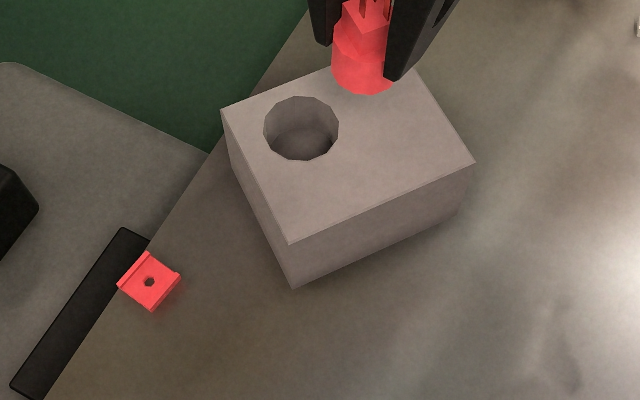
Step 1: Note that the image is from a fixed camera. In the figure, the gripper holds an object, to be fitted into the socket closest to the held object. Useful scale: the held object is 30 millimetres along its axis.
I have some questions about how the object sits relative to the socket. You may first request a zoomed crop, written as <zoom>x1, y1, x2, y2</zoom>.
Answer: <zoom>140, 0, 500, 360</zoom>
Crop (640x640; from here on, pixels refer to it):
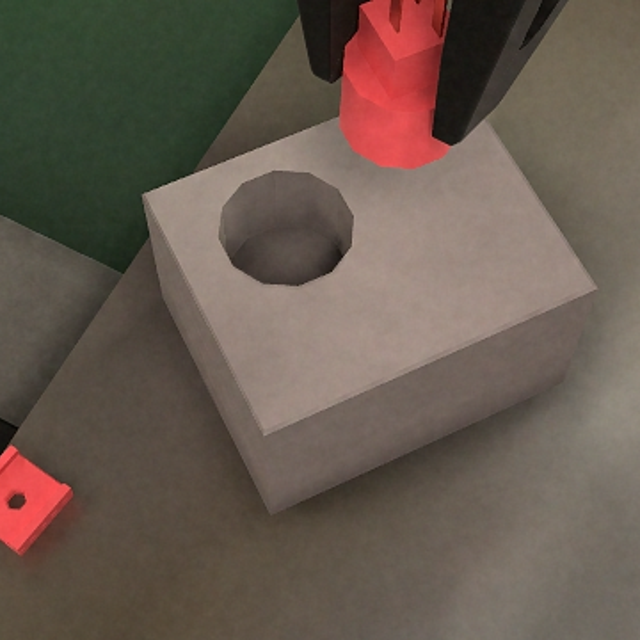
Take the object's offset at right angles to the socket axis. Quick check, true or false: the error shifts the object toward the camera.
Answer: True
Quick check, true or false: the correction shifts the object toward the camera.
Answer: False
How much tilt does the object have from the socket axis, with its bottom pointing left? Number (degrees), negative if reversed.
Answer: 1
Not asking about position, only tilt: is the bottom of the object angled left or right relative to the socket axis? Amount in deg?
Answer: left, 1°
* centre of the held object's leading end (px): [399, 121]
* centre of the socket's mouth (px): [286, 226]
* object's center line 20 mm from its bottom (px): [410, 27]
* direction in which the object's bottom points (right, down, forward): [-0.02, 0.45, 0.90]
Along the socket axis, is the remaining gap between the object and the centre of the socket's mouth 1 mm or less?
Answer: no
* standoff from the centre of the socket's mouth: 30.0 mm
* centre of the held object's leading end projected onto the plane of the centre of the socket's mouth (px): [389, 233]
